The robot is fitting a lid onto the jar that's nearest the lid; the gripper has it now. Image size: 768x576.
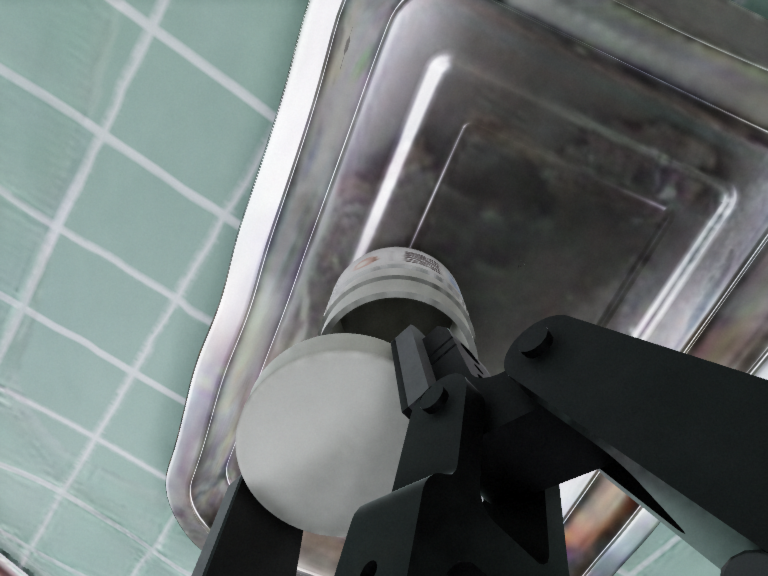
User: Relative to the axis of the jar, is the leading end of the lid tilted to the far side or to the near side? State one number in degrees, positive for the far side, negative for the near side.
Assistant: 4
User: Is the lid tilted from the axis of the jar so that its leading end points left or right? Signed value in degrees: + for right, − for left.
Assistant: -4
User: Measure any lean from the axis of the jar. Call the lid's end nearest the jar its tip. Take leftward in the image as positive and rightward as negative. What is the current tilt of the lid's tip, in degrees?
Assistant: 4°
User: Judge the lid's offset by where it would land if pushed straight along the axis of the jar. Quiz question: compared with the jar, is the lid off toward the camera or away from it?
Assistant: Away from it
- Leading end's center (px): (345, 424)
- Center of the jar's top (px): (395, 368)
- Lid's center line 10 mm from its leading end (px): (343, 446)
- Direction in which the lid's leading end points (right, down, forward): [-0.04, -0.27, 0.96]
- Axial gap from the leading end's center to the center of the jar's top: 0.89 cm
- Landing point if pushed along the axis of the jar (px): (348, 406)
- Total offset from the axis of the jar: 1.85 cm
